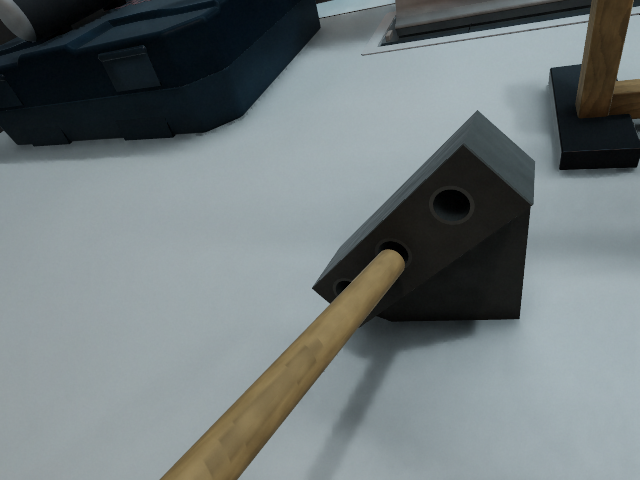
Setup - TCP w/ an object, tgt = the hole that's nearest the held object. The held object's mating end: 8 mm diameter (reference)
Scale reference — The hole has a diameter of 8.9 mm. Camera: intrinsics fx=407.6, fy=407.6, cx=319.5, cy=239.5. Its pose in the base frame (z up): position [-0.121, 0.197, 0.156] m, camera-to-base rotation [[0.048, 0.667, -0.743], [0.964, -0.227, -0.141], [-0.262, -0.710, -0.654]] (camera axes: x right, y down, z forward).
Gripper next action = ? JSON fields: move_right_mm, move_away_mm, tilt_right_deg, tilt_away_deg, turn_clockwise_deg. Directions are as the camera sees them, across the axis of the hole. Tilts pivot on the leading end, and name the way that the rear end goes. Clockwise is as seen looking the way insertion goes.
{"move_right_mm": -0.6, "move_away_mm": 1.6, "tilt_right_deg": 9, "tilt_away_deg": 6, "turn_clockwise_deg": 0}

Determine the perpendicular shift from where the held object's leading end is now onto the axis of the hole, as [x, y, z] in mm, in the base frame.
[-0.3, -1.3, -1.2]

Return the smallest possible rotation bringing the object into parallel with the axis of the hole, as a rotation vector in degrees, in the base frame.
[3, 9, 5]

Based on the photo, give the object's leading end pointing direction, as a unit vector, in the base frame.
[-0.80, 0.47, -0.37]

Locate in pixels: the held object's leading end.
[392, 261]

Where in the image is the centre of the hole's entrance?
[393, 254]

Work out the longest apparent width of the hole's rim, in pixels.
32

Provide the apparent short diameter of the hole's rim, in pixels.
24

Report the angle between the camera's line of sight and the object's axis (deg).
34

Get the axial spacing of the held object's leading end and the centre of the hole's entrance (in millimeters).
4.8

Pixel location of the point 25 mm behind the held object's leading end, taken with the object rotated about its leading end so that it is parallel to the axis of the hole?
[362, 322]

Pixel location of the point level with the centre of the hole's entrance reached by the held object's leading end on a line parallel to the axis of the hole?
[397, 251]

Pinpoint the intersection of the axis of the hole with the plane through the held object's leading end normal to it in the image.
[388, 264]
